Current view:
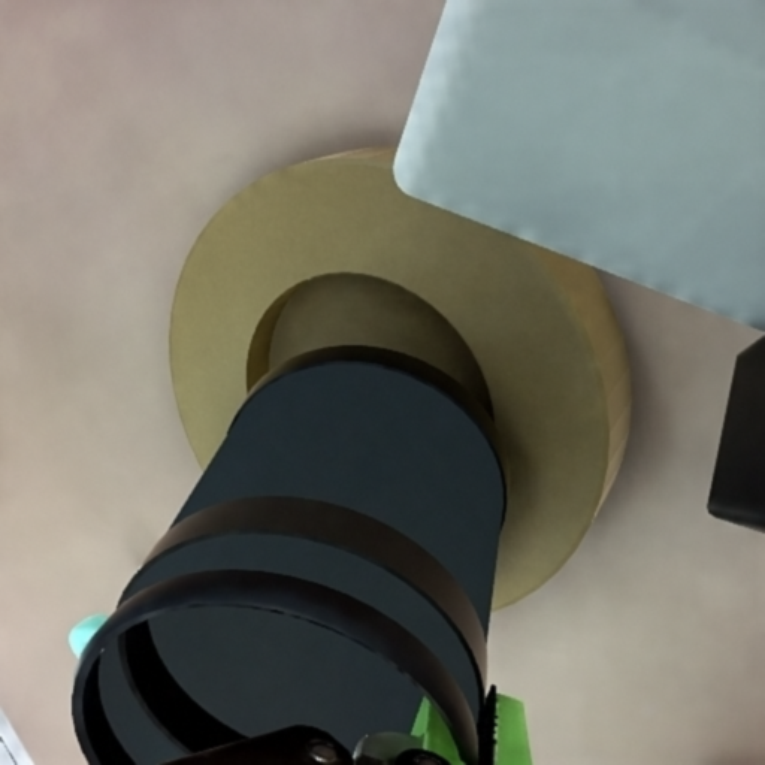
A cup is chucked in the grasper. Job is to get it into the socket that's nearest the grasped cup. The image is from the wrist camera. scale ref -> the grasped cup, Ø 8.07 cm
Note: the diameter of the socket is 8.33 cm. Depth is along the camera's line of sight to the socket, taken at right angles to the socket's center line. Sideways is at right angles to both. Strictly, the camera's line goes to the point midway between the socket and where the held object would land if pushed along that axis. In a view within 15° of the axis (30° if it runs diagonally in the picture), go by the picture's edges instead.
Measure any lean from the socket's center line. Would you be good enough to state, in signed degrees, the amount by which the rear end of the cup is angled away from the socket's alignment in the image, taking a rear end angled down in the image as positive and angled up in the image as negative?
+16°

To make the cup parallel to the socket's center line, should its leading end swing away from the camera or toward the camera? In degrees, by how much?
Toward, 8°

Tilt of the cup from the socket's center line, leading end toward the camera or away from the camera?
Away

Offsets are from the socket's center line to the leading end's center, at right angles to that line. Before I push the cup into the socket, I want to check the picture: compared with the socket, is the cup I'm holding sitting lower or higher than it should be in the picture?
lower

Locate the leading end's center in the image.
(367, 470)

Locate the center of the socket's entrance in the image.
(361, 409)

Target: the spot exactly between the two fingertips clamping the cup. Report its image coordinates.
(458, 727)

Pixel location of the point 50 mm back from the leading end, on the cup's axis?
(326, 588)

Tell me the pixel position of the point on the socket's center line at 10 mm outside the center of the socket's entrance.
(345, 422)

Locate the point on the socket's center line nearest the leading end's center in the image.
(340, 426)

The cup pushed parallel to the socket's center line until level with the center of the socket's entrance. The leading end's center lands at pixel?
(387, 452)
